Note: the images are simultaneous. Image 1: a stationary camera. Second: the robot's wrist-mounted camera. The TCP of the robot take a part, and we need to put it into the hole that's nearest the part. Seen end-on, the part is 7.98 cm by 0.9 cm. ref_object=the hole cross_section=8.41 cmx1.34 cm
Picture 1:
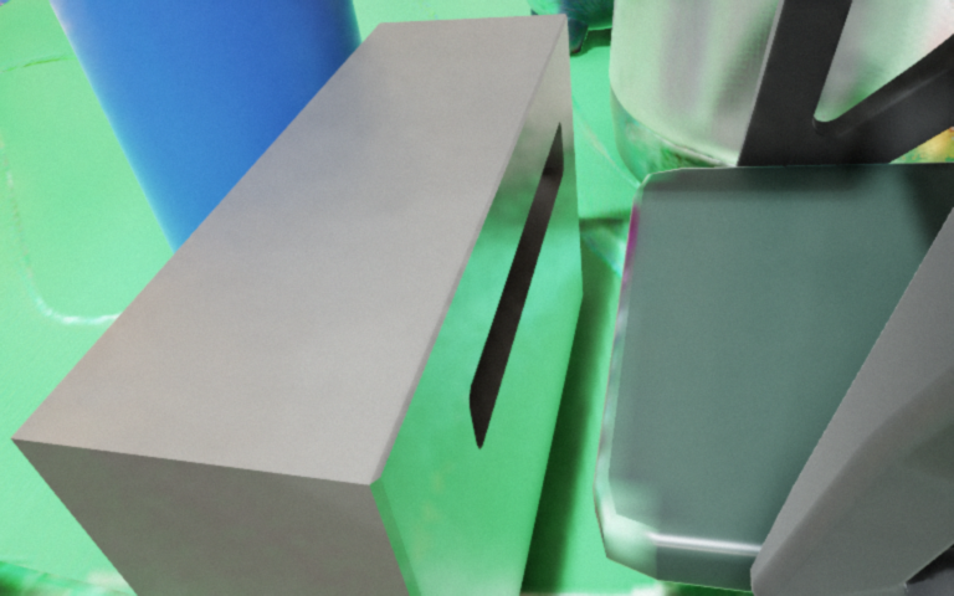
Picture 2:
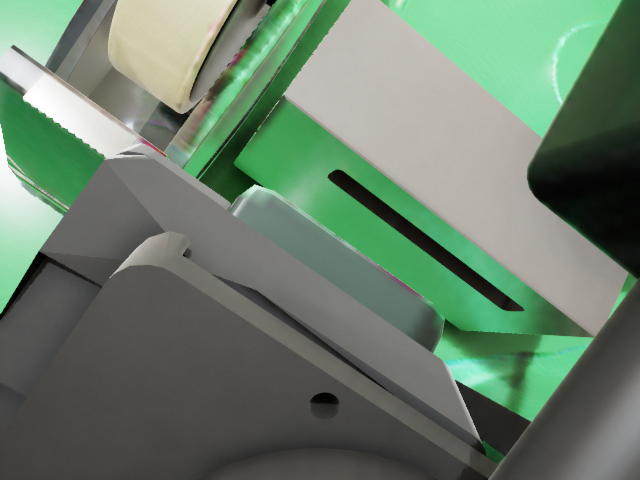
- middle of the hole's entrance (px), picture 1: (527, 255)
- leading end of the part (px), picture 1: (617, 325)
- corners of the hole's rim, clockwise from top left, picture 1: (560, 117), (564, 170), (479, 457), (467, 397)
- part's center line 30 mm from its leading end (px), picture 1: (830, 332)
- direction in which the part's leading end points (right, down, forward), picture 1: [-0.96, -0.02, 0.28]
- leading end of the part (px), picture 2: (353, 250)
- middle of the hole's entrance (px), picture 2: (427, 244)
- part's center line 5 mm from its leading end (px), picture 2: (345, 263)
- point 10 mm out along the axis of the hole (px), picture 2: (413, 268)
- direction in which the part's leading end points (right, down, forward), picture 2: [0.50, -0.81, 0.30]
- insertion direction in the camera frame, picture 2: [0.52, -0.81, 0.27]
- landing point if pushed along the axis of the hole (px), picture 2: (381, 203)
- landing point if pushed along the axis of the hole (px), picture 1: (498, 317)

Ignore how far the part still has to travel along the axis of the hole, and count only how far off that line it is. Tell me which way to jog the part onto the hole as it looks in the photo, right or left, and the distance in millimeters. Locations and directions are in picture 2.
Right, 20.2 millimeters

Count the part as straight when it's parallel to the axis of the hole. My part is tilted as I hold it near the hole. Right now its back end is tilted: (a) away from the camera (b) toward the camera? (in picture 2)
b

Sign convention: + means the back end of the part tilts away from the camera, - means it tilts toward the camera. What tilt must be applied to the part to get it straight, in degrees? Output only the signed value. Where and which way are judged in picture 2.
+2

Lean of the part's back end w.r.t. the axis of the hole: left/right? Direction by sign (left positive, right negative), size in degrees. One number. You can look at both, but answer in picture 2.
-1

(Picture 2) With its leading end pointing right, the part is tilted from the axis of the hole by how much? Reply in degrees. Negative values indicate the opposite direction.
-1

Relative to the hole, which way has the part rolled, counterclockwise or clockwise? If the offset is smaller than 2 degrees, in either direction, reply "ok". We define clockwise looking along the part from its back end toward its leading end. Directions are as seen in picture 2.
ok

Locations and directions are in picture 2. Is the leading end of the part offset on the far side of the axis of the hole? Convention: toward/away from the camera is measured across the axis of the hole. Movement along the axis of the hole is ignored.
no
